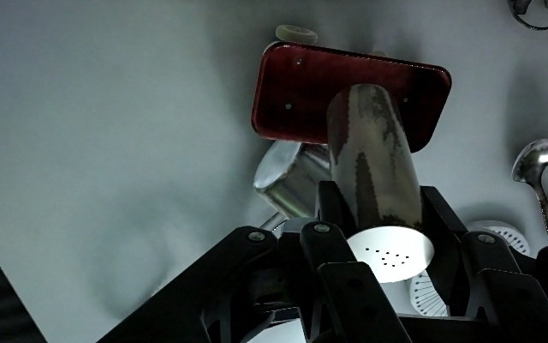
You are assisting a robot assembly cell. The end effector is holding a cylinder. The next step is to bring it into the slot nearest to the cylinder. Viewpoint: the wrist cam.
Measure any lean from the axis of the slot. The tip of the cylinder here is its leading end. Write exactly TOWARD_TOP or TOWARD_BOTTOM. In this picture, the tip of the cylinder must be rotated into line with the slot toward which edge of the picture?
TOWARD_BOTTOM
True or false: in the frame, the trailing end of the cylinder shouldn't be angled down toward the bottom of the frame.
True
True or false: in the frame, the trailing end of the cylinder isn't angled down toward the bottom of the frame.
False
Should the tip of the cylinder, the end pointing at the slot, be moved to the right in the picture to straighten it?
No
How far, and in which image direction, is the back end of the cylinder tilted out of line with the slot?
12° to the left
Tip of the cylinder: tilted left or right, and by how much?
Right by 12°
